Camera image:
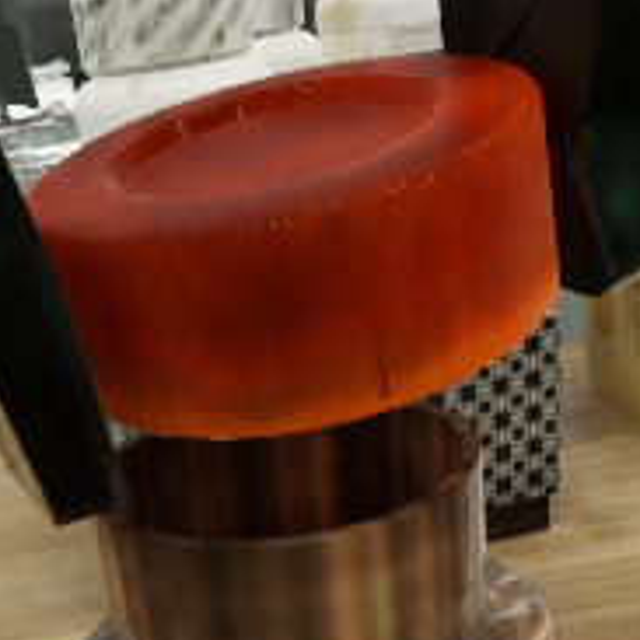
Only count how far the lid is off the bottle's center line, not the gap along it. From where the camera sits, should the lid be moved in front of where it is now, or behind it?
in front

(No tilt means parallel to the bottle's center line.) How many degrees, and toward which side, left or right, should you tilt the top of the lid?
5 degrees, right

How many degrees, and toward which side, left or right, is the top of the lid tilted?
5 degrees, left

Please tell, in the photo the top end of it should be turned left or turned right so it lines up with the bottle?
right

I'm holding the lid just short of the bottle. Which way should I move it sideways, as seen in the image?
Left.

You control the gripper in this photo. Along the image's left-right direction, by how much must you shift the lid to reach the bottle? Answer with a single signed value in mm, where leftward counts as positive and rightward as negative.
+4 mm

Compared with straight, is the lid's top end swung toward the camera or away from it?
The top end is swung toward the camera.
